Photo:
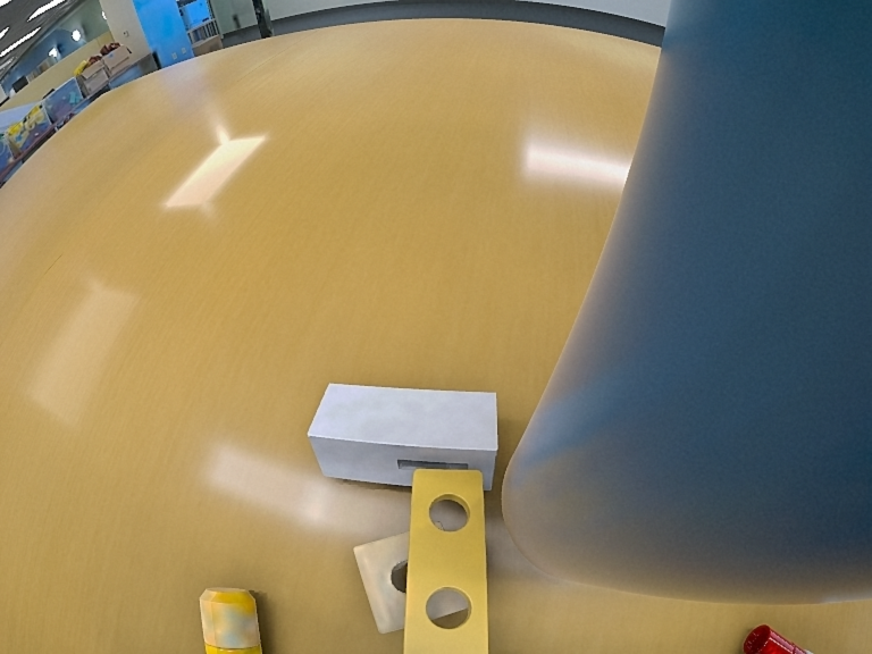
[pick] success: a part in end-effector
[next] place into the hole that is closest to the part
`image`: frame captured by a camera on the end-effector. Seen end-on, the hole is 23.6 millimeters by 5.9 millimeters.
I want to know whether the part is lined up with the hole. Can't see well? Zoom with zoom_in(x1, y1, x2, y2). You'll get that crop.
zoom_in(240, 324, 570, 654)
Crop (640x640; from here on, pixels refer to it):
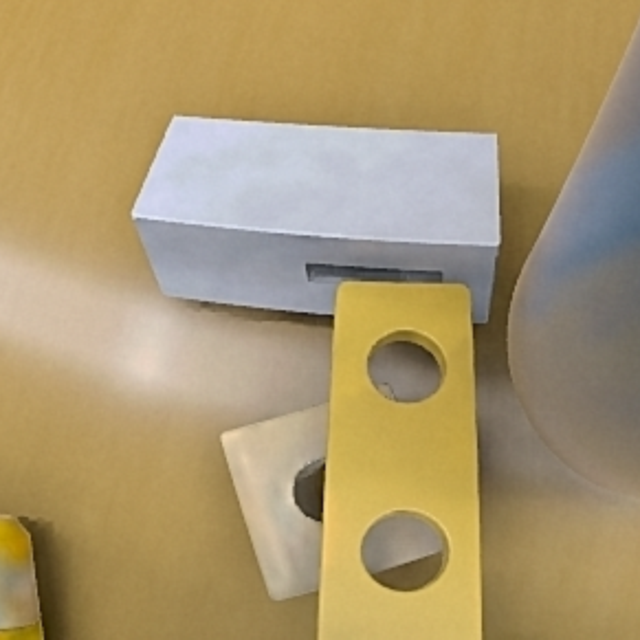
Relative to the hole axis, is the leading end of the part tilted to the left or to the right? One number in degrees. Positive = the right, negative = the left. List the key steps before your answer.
Leading end at (404, 285)
50 mm back along its center line: (398, 580)
If it were straight, that would be at (375, 572)
The difference has a component of 25.5 px to the right
At about 7.28 px/mm, that's 25.5 / 7.28 = 3.5 mm
Its back end leans asin(3.5 / 50) = 4° that way, so its leading end points to the left
Final answer: -4
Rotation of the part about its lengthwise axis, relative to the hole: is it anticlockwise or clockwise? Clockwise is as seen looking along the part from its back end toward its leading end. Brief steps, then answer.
Across its leading end, its midline runs from (340, 281) to (467, 289)
Matched to the hole, that would run from (340, 284) to (468, 285)
So it's rolled about 7° clockwise
Final answer: Clockwise
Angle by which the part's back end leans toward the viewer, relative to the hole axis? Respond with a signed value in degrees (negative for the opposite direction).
-8
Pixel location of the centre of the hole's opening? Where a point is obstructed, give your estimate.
(374, 277)
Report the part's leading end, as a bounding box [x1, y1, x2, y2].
[339, 274, 470, 295]
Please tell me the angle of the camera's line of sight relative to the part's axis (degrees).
64°
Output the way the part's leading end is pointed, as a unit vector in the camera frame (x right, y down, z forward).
[0.03, -0.67, 0.74]
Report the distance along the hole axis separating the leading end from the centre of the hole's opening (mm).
1.5 mm
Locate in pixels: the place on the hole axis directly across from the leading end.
(373, 284)
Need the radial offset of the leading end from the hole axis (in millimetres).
5.3 mm
